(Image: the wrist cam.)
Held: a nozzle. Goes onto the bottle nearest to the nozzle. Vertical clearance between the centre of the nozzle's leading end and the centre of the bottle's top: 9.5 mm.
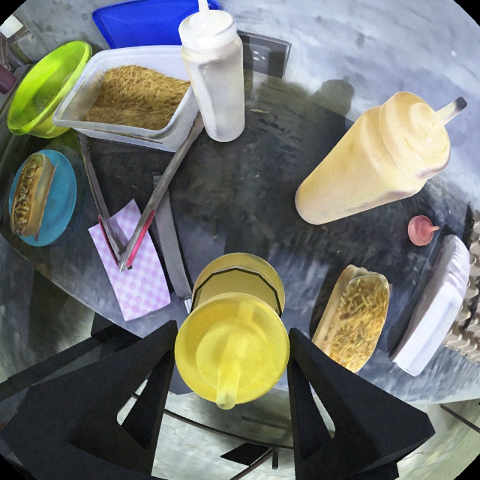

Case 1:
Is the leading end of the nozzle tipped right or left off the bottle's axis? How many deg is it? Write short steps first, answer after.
Leading end at (232, 345)
50 mm back along its center line: (226, 397)
If it were straight, that would be at (223, 405)
The difference has a component of 2.3 px right
At about 3.28 px/mm, that's 2.3 / 3.28 = 0.7 mm
Its back end leans asin(0.7 / 50) = 1° that way, so its leading end points left
So: 1° left
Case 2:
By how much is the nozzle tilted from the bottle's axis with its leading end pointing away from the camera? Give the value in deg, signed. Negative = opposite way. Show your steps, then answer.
Leading end at (232, 345)
50 mm back along its center line: (226, 397)
If it were straight, that would be at (223, 405)
The difference has a component of 8.6 px closer to the camera
At about 2.34 px/mm, that's 8.6 / 2.34 = 3.7 mm
Its back end leans asin(3.7 / 50) = 4° that way, so its leading end points farther from the camera
So: +4
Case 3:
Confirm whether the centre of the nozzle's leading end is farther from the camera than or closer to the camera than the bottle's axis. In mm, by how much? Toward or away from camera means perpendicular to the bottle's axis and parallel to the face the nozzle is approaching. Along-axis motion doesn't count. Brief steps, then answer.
Leading end at (232, 345), bottle at (235, 313)
Gap along the axis ≈ 9.5 mm
Pushed straight on, it lands at (233, 338)
Its miss has a component of 24.7 px farther from the camera
Scale that way ≈ 1.69 px/mm
Offset = 24.7 / 1.69 = 14.6 mm
So: 14.6 mm farther
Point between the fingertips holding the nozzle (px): (232, 334)
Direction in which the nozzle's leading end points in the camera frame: [0.00, 0.13, 0.99]
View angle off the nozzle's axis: 20°
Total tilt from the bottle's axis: 4°
